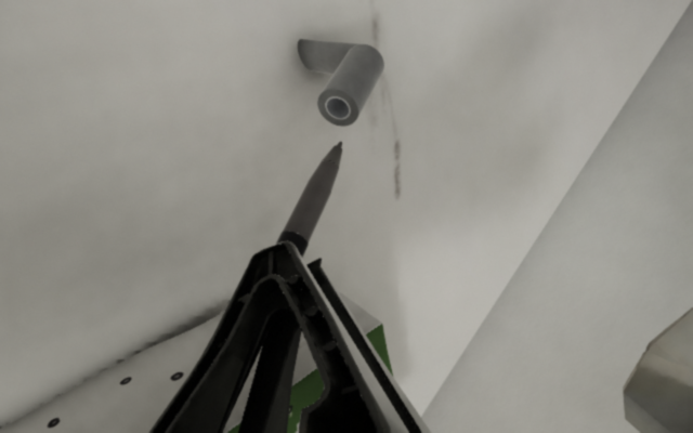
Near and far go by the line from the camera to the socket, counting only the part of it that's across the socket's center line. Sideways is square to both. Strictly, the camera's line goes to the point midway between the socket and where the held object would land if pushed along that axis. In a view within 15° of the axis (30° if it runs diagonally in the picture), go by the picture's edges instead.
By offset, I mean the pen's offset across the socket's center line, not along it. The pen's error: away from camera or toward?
Away from the camera.

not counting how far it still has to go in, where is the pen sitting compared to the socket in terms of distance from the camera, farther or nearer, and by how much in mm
farther, 10.4 mm

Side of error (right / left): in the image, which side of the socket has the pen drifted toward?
Right

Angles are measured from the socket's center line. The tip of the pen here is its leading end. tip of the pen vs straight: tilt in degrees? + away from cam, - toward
-10°

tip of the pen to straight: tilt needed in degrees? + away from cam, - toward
+10°

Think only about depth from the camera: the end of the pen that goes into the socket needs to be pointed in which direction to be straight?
Away from the camera
